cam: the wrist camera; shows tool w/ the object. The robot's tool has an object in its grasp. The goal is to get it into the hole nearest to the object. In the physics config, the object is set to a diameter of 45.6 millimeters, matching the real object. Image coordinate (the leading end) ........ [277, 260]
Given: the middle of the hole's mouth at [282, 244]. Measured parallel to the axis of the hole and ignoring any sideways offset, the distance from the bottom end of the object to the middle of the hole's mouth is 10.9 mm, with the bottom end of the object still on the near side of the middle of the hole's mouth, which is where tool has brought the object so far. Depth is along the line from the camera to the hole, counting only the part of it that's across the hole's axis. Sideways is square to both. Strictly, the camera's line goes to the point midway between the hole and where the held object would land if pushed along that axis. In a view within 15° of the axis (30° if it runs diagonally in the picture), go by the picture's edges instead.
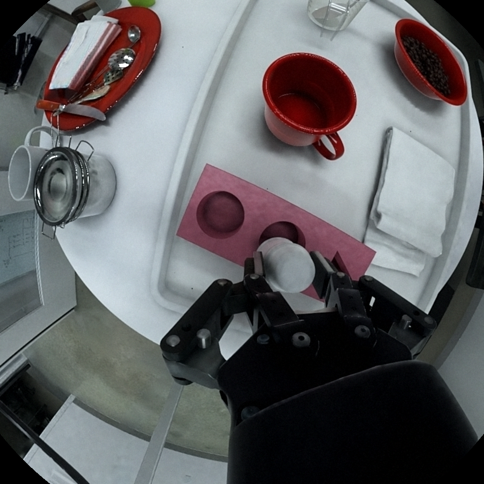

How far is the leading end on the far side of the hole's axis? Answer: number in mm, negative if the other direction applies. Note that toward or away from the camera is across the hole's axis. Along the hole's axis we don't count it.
9.4
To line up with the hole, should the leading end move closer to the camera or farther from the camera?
closer
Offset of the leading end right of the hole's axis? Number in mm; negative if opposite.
-10.9
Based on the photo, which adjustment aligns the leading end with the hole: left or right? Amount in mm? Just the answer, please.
right, 10.9 mm
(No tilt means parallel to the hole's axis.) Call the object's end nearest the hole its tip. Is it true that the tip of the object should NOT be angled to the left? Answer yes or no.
yes
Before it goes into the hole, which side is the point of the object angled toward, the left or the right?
It's angled toward the left.
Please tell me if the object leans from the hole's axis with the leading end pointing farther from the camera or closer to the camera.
farther
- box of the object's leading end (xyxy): [254, 237, 300, 283]
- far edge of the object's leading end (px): [287, 281]
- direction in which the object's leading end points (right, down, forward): [0.00, -0.02, 1.00]
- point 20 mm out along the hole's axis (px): [285, 250]
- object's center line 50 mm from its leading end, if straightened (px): [285, 281]
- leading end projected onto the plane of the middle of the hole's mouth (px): [276, 257]
